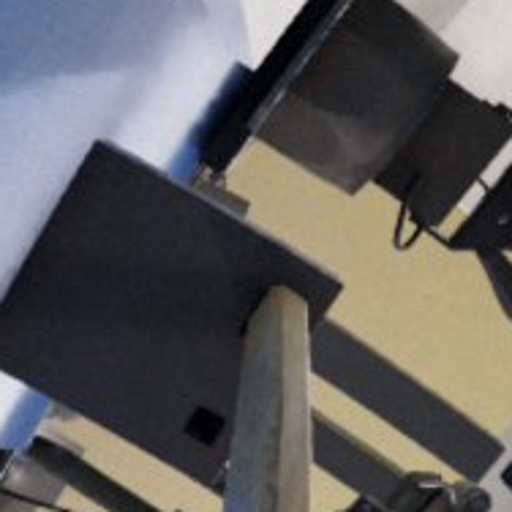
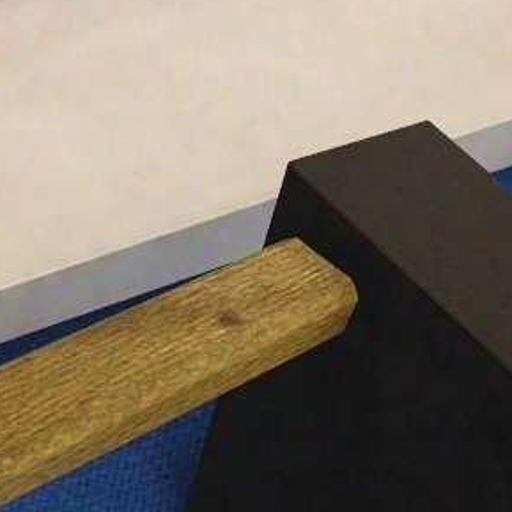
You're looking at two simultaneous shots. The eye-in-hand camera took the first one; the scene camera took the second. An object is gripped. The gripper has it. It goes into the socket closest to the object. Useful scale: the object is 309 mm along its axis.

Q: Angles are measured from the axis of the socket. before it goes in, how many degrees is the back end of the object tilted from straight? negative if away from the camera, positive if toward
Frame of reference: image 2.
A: +8°
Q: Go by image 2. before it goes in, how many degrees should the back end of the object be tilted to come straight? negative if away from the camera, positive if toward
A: -8°
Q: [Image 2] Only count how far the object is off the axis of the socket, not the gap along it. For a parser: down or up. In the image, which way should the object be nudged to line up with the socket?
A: down
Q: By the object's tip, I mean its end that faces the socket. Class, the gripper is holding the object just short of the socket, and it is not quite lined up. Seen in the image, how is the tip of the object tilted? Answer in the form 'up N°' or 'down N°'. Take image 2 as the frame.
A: up 5°
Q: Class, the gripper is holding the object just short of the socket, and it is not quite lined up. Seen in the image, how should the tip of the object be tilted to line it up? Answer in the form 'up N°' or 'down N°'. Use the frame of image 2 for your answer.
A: down 5°
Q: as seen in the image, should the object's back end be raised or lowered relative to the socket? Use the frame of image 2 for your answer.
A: it should be raised.
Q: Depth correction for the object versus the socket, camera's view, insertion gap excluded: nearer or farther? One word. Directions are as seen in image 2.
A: nearer
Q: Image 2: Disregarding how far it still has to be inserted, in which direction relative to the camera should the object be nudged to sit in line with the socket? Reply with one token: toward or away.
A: toward
